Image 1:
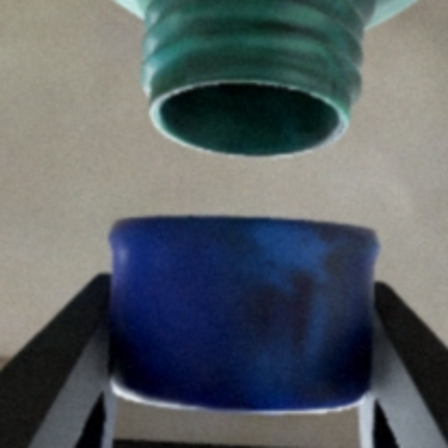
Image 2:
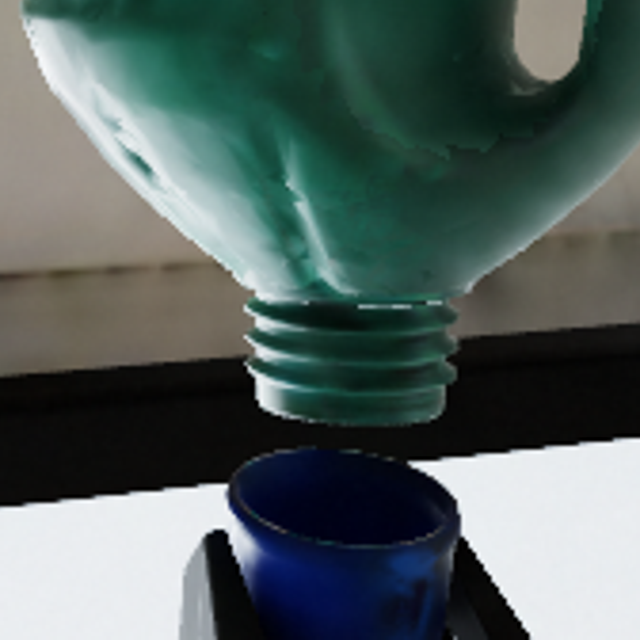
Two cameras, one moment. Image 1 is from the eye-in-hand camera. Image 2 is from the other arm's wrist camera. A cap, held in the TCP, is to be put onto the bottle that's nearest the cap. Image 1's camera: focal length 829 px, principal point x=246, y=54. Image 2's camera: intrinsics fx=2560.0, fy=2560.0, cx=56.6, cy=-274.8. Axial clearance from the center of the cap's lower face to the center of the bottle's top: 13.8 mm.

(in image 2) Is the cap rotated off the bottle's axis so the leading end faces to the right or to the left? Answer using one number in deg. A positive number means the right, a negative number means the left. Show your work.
Leading end at x=343, y=496
20 mm back along its center line: x=333, y=624
If it were straight, that would be at x=340, y=634
The difference has a component of 7.6 px to the left
At about 6.82 px/mm, that's 7.6 / 6.82 = 1.1 mm
Its back end leans asin(1.1 / 20) = 3° that way, so its leading end points to the right
So: 3

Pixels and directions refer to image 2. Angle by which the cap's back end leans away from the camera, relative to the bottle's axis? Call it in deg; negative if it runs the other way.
11

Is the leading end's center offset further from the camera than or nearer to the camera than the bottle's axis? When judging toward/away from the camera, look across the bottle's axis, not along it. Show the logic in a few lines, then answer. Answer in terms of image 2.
Image 2: leading end at x=343, y=496, bottle at x=350, y=405
Image 1: leading end at x=244, y=228, bottle at x=249, y=122
Let g be the gap along the axis, d the offset away from image 2's camera, and s the offset to the right in image 2
s ≈ -0.8 mm
In image 2 it looks 13.1 mm out along the axis: 0.98 g - 0.2 d = 13.1
In image 1 it looks 13.7 mm out along the axis: 0.92 g + 0.36 d - 0.14 s = 13.7
Solving: g = 13.8 mm, d = 2.4 mm
So: Further

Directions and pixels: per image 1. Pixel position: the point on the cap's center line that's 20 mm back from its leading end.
x=238, y=394

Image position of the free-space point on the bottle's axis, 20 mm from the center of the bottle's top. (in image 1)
x=241, y=272

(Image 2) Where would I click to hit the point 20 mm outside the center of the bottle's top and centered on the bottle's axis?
x=347, y=543

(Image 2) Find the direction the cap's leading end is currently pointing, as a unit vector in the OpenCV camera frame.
[0.06, -0.99, -0.14]

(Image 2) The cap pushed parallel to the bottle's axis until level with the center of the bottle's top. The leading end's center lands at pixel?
x=345, y=402

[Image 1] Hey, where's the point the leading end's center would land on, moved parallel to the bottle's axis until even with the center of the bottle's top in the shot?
x=249, y=129

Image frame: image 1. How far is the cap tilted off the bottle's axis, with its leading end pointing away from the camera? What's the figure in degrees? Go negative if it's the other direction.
-11

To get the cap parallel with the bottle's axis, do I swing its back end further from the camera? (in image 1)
No
